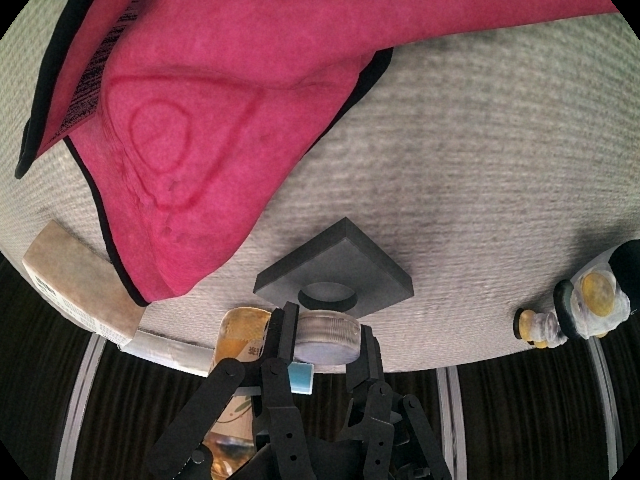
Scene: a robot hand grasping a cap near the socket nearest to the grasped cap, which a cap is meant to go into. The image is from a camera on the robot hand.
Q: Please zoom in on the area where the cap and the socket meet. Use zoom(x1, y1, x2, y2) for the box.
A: zoom(240, 200, 430, 390)
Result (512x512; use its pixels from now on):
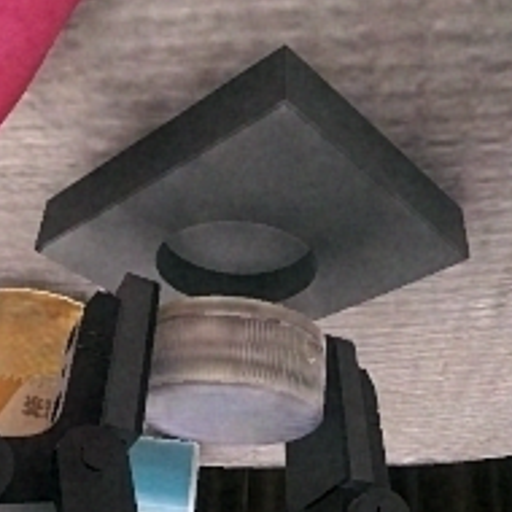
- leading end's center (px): (231, 341)
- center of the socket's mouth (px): (236, 268)
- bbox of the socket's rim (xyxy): [155, 221, 317, 306]
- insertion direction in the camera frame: [0.07, -0.71, 0.70]
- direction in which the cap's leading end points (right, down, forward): [0.09, -0.70, 0.71]
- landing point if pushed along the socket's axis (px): (237, 235)

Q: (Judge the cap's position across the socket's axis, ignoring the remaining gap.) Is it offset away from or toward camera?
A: Toward

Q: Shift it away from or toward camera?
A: Away
